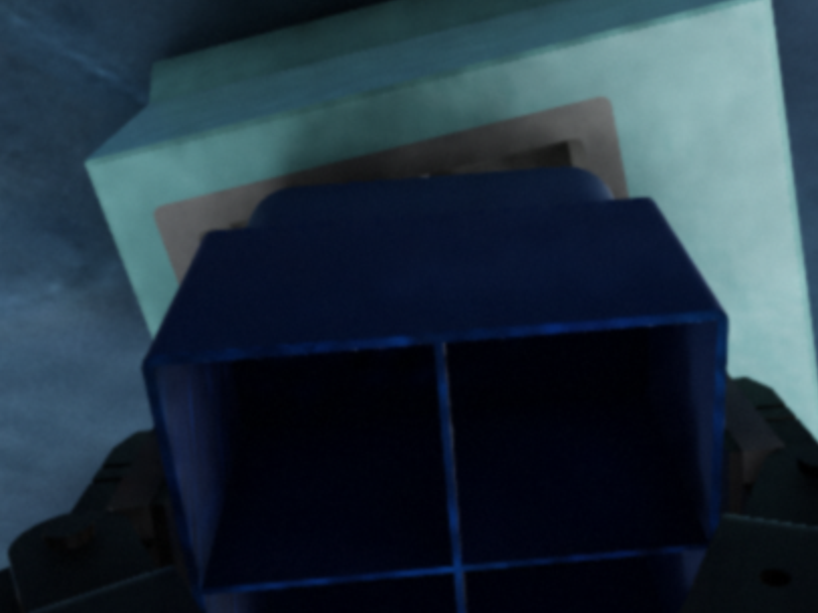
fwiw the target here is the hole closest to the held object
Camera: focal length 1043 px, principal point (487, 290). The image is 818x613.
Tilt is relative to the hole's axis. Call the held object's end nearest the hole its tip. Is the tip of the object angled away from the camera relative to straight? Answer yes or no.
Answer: no
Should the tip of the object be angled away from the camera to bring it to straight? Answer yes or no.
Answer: yes
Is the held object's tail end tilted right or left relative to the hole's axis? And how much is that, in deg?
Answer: Left, 1.0 degrees
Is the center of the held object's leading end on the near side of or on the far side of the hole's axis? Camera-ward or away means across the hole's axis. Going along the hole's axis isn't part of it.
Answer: Near side
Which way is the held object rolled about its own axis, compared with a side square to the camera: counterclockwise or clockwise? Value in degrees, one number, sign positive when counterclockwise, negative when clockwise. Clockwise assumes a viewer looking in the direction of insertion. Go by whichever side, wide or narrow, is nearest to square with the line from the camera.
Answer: 0.9
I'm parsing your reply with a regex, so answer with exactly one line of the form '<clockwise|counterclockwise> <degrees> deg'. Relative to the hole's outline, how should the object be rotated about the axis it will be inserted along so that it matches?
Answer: counterclockwise 9.6 deg
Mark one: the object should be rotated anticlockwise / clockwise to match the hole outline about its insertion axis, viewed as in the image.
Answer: anticlockwise
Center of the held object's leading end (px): (442, 342)
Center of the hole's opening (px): (437, 359)
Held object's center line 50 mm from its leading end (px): (454, 520)
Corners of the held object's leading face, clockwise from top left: (239, 189), (614, 161), (616, 473), (290, 501)
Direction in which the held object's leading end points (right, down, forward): [-0.07, -0.41, 0.91]
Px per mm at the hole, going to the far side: 5.1
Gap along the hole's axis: 4.3 mm
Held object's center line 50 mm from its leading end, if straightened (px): (459, 501)
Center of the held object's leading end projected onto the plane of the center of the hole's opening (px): (441, 332)
